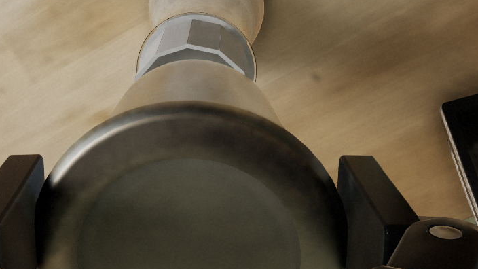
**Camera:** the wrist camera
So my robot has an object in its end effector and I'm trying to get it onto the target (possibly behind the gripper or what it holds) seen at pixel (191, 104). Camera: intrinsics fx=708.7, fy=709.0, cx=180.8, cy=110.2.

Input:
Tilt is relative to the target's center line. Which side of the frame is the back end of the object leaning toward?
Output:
Right
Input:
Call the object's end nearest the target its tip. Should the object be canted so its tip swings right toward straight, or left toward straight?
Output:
Right
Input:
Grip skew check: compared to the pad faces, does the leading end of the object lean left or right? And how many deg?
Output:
1° right
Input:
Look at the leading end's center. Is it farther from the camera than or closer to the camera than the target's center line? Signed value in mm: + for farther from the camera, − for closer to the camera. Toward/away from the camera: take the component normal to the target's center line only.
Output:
-4
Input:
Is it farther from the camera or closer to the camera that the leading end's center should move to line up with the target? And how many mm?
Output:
4 mm farther
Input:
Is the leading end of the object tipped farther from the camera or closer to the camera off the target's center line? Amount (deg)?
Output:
1° closer
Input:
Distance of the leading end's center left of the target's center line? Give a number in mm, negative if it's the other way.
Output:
-2
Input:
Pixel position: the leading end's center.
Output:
x=194, y=140
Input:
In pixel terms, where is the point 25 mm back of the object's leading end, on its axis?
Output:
x=192, y=178
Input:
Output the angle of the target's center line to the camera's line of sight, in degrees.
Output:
19
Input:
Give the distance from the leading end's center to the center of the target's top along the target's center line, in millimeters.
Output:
42
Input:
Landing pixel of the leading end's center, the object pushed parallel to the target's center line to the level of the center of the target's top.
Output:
x=199, y=94
